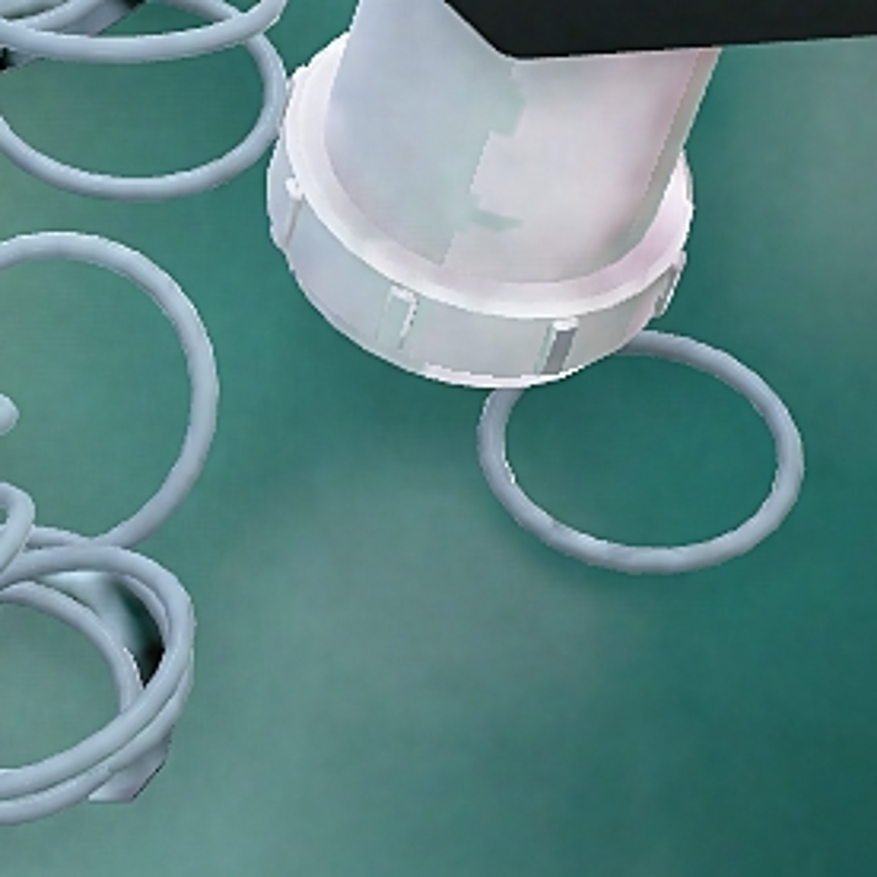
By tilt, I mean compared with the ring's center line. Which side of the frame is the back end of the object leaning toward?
Right

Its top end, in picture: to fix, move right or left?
left

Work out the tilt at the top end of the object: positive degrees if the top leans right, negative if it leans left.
+9°

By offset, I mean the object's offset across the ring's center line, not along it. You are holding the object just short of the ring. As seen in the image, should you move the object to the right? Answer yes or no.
Yes

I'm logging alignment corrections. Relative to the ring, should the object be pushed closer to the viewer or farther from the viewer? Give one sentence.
It should be pushed closer to the viewer.

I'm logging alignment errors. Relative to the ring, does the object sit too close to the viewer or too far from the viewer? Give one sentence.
It sits too far from the viewer.
